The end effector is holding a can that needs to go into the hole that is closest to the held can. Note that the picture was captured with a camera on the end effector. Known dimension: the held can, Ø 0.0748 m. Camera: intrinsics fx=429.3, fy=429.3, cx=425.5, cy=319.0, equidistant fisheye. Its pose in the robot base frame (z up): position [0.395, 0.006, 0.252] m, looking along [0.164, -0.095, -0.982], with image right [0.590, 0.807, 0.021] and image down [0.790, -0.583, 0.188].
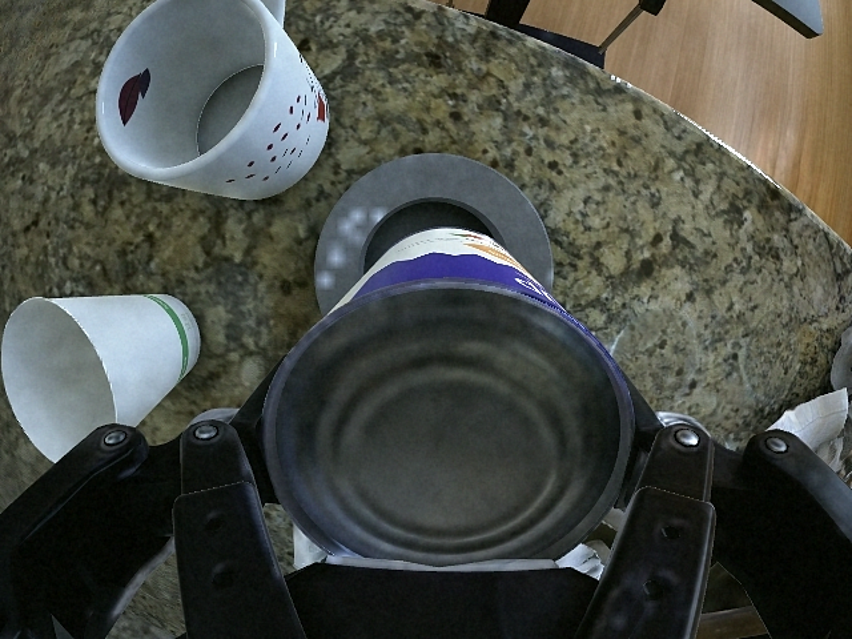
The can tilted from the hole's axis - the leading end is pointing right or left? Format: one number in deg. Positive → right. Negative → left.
+4
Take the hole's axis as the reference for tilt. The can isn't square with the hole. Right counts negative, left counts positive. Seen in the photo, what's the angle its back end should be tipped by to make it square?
-4°
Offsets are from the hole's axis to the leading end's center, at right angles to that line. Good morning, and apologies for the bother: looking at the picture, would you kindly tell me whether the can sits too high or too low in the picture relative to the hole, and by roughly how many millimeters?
Too low, by 13.4 mm
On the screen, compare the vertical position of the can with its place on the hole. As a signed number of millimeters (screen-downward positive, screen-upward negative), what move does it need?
-13.4 mm
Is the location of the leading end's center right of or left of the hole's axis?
right
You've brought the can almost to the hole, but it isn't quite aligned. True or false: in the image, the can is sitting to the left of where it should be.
False
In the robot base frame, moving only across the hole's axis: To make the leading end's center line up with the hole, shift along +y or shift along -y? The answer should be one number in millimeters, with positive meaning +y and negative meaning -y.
+5.1
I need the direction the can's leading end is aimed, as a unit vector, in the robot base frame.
[-0.05, 0.11, -0.99]
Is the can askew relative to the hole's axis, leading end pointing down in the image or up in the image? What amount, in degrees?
up, 6°
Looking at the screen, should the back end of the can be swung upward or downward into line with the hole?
upward
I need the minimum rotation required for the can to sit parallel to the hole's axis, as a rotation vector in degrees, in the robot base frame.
[-6, -3, 0]
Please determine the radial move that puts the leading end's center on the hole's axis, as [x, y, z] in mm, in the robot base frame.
[-12.8, 5.1, 0.0]
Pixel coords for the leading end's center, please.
(446, 313)
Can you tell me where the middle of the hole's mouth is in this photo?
(435, 275)
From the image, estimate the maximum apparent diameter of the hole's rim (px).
154 px
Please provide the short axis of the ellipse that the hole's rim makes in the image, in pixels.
152 px
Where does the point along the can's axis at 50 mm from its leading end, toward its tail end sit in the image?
(447, 356)
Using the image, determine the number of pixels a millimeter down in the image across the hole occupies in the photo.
1.9
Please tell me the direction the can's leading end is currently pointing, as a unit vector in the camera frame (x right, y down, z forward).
[0.04, -0.29, 0.96]
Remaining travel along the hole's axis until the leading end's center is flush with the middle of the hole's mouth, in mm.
Hard to tell from nearly end-on: probably 23 to 46 mm. A side view would settle it.
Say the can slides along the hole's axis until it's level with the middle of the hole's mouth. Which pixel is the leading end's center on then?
(441, 300)
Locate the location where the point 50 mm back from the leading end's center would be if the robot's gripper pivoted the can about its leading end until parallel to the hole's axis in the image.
(457, 340)
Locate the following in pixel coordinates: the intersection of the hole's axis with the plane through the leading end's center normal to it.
(438, 282)
